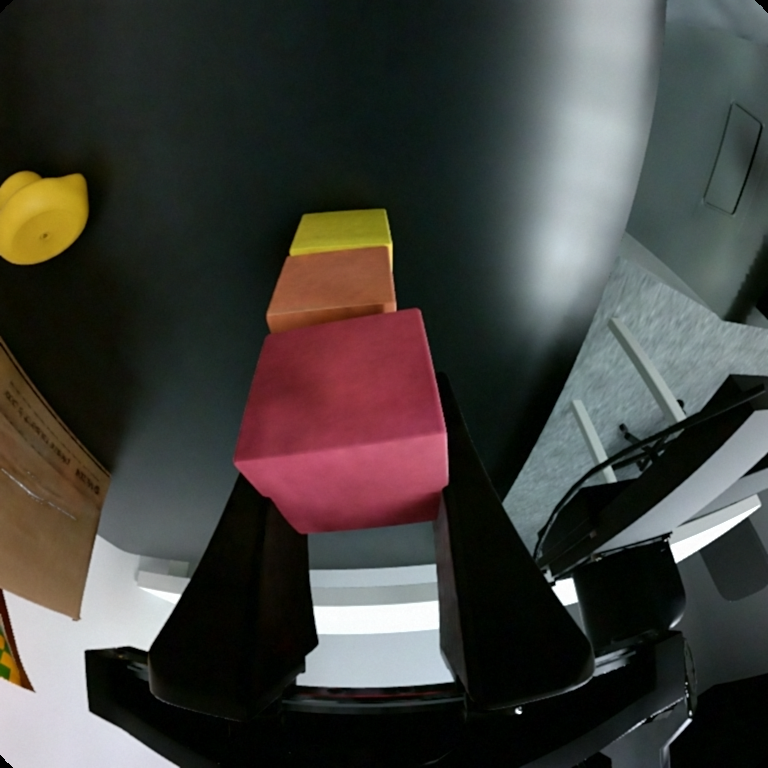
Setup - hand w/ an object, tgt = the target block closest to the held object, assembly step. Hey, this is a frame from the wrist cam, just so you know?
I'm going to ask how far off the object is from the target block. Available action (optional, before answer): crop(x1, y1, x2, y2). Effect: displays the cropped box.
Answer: crop(140, 200, 480, 540)
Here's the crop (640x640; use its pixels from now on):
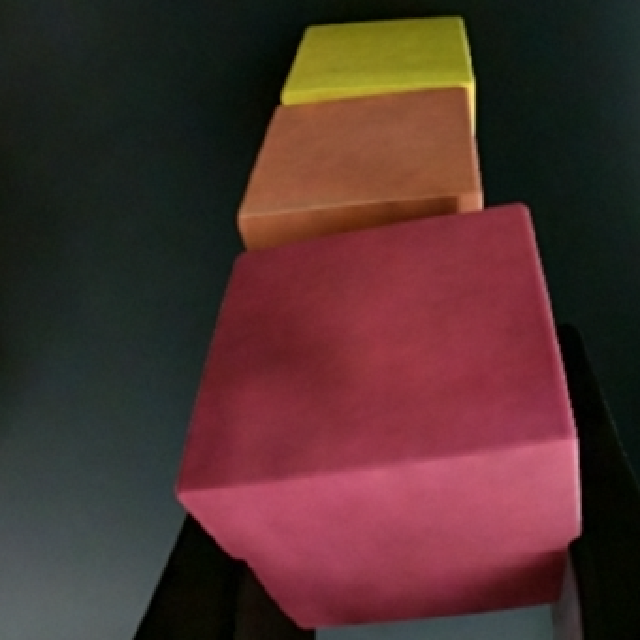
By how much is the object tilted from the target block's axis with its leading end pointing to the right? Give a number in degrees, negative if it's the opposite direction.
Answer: 0.5
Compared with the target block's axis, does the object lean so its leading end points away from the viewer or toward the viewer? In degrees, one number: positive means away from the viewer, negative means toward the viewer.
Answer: 0.3
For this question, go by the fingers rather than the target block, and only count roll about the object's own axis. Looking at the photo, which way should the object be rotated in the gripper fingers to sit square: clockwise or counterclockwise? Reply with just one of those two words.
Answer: clockwise
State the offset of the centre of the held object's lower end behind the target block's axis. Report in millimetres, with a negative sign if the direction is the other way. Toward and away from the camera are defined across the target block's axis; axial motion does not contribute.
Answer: -5.5
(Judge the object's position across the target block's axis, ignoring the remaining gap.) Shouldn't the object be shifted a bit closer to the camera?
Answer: No
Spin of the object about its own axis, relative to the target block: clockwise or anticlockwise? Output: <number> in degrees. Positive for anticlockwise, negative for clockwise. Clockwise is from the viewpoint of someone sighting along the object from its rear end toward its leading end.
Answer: 5.8
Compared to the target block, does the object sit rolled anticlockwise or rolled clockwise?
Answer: Anticlockwise
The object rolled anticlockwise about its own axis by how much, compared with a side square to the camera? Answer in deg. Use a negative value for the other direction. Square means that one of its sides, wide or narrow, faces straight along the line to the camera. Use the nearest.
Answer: 13.1
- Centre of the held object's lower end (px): (406, 325)
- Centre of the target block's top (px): (373, 298)
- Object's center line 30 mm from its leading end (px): (405, 521)
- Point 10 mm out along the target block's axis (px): (370, 346)
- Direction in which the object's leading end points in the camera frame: [-0.05, -0.72, 0.69]
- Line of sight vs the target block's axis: 42.8 deg
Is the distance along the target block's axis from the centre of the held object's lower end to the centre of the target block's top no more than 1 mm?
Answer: No
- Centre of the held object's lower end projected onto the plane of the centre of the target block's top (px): (406, 272)
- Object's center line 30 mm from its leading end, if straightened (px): (407, 522)
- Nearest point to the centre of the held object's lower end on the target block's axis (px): (370, 352)
